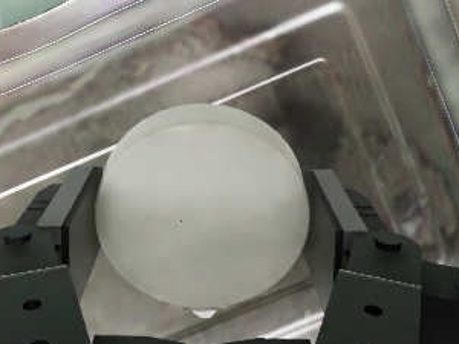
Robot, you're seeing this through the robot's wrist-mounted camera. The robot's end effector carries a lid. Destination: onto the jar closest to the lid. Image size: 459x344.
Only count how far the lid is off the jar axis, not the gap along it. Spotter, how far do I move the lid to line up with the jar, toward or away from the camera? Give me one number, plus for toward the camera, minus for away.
-18 mm
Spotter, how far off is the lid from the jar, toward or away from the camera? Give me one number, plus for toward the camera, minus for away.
+18 mm
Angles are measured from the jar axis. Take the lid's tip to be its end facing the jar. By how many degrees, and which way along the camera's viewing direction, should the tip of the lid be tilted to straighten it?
11° away from the camera
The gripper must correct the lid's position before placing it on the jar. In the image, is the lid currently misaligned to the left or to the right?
To the right
